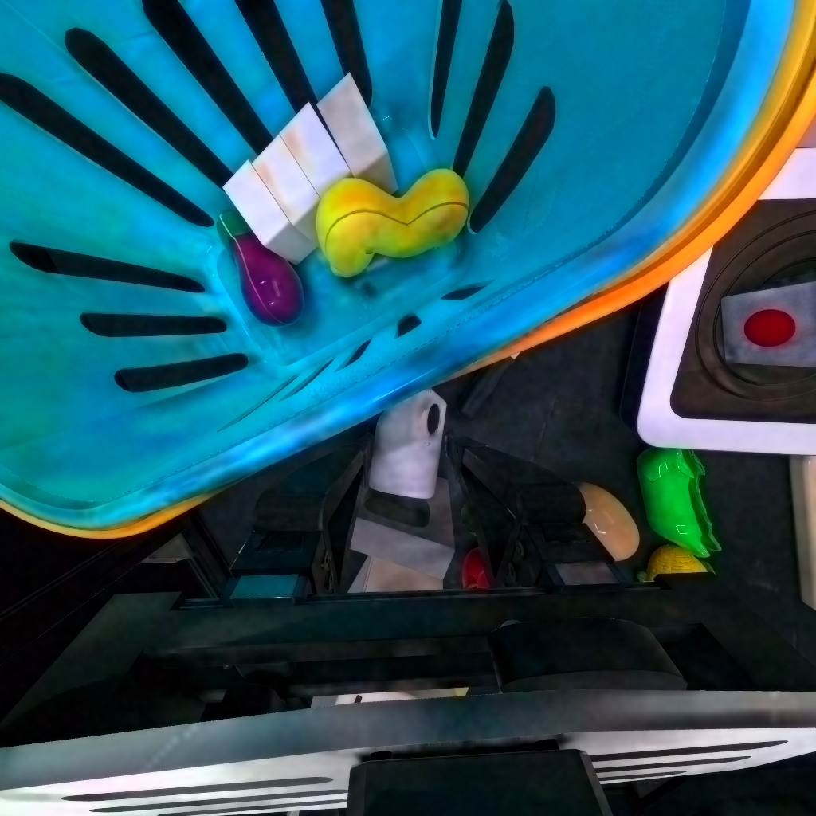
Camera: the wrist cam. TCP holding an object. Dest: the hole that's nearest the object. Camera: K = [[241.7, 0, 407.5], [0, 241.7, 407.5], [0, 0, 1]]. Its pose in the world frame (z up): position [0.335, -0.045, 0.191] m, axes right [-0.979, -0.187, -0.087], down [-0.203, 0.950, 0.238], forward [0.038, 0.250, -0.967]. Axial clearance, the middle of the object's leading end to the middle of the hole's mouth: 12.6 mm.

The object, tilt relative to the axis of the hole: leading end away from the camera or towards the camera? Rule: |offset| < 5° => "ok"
Towards
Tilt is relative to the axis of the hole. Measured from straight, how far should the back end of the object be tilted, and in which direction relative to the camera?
12°, toward the camera
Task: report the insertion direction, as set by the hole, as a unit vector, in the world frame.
[0.09, 1.00, 0.00]
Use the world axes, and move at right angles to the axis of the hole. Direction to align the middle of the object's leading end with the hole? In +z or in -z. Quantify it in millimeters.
0 mm
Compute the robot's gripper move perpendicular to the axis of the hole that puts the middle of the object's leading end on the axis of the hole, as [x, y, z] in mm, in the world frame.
[-0.4, 0.0, -0.1]
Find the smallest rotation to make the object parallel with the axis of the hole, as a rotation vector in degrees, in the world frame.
[-12, 1, -9]
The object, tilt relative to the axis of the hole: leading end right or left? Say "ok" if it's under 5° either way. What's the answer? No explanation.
Right
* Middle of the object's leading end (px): [402, 487]
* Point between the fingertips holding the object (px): [408, 436]
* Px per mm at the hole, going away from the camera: 1.0
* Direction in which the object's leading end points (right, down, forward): [-0.13, 0.99, 0.04]
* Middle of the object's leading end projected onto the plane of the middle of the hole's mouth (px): [396, 503]
